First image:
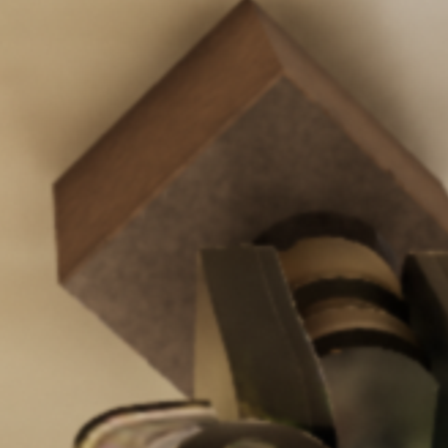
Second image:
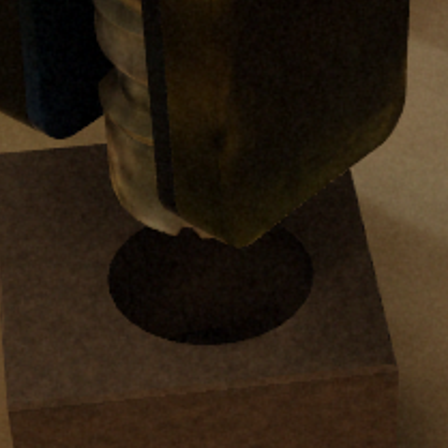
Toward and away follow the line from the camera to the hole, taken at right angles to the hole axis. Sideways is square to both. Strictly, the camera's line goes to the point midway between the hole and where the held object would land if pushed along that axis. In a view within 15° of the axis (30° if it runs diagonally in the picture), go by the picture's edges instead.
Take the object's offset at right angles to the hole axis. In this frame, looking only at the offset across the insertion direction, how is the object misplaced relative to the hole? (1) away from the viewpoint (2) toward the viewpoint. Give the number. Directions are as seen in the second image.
1
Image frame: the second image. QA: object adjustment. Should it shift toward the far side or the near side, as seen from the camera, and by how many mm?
Near side, 2.0 mm
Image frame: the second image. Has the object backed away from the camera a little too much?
Yes
